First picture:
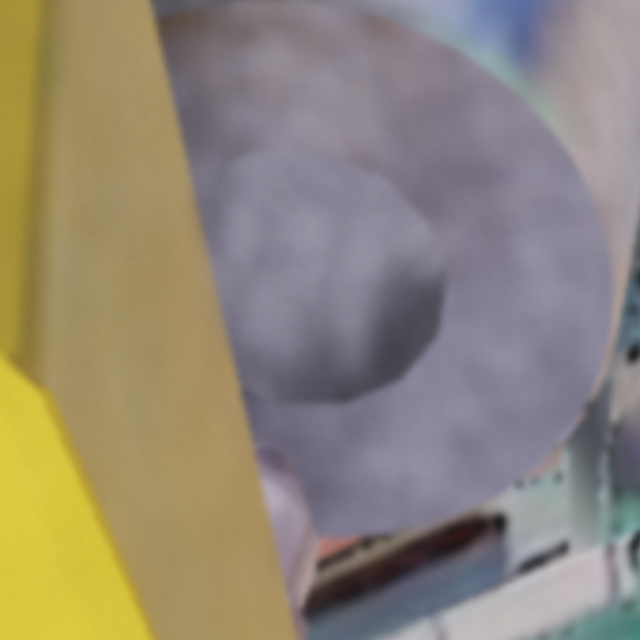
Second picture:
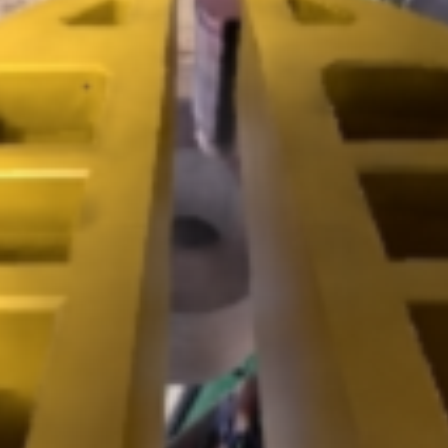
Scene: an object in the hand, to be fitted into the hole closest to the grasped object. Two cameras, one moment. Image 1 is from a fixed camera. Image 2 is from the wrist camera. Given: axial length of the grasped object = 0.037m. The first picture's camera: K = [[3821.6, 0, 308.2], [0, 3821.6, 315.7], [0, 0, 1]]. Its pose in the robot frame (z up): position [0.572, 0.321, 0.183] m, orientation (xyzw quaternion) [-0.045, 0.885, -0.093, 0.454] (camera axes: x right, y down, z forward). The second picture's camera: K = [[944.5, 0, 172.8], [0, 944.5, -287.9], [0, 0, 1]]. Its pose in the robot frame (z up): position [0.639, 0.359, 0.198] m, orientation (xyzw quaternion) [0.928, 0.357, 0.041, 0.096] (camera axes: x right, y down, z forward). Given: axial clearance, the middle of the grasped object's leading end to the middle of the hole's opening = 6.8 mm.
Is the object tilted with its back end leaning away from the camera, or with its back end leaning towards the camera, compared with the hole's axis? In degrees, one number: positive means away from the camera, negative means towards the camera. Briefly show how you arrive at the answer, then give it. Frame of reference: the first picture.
If it were straight, the object would be seen about 36° from end-on
It's seen about 35° from end-on
Its back end leans 36 - 35 = 1° towards the camera, so its leading end points away from the camera
Answer: -1
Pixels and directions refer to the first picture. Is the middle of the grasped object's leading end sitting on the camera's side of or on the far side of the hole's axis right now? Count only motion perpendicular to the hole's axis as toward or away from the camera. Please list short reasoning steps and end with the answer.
The first picture: leading end at [267, 463], hole at [300, 280]
The second picture: leading end at [221, 154], hole at [190, 197]
Let g be the gap along the axis, d the offset away from the first picture's camera, and s the offset to the right in the first picture
s ≈ 1.0 mm
In the first picture it looks 7.2 mm out along the axis: 0.55 g + 0.84 d = 7.2
In the second picture it looks 3.4 mm across the axis (right is positive): 0.92 d - 0.39 s = 3.4
Solving: g = 6.8 mm, d = 4.1 mm
Answer: Far side
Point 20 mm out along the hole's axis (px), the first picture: [205, 572]
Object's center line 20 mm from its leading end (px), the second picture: [225, 73]
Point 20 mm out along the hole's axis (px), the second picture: [194, 123]
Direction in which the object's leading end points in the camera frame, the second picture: [0.01, 0.74, 0.67]
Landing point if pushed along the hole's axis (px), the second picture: [218, 178]
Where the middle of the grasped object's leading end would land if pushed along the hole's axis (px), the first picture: [296, 368]
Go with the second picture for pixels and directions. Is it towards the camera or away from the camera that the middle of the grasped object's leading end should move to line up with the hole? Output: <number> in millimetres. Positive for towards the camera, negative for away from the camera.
2.6
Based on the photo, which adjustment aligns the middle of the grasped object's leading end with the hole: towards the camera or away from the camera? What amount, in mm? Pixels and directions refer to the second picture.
2.6 mm towards
